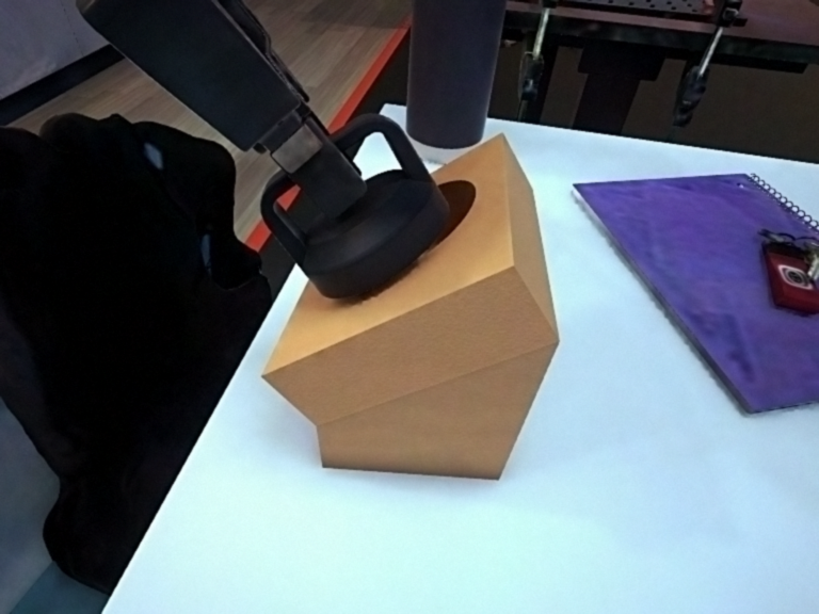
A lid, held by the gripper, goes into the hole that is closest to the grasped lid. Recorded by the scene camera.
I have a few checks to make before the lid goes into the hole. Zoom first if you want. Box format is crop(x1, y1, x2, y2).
crop(210, 90, 550, 430)
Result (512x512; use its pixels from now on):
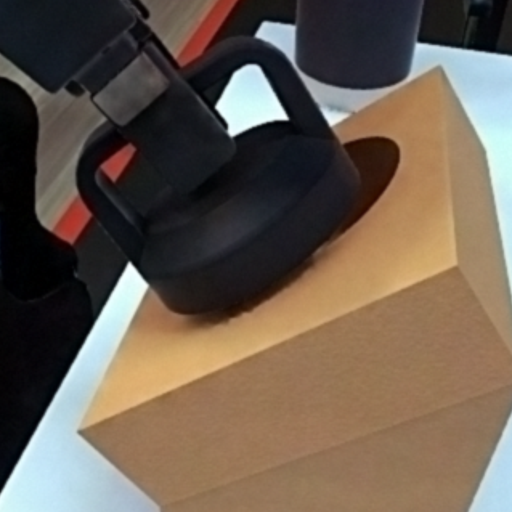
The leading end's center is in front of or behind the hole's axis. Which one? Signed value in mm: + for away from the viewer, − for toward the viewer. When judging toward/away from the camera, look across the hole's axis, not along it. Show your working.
Leading end at (257, 234), hole at (299, 208)
Gap along the axis ≈ 4.5 mm
Pushed straight in, it lands at (265, 244)
Its miss has a component of 8.4 px toward the viewer
Scale that way ≈ 1.08 px/mm
Offset = 8.4 / 1.08 = 7.8 mm
So: -7.8
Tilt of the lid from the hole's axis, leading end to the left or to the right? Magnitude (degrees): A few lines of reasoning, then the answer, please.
Leading end at (257, 234)
20 mm back along its center line: (223, 184)
If it were straight, that would be at (221, 185)
The difference has a component of 2.5 px to the right
At about 3.21 px/mm, that's 2.5 / 3.21 = 0.8 mm
Its rear end leans asin(0.8 / 20) = 2° that way, so its leading end points to the left
So: left, 2°
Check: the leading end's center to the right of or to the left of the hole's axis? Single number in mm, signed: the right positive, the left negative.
-16.1
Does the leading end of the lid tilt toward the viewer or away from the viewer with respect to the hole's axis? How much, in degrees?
away, 1°
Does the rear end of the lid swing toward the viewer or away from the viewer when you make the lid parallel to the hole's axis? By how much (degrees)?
away, 1°
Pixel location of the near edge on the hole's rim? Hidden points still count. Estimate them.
(330, 243)
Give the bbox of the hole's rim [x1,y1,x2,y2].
[208, 136, 400, 287]
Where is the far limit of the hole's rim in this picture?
(276, 182)
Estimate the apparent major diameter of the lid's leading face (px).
235 px
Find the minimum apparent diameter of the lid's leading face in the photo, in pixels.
88 px
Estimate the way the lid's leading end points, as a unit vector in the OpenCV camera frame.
[0.51, 0.70, 0.49]
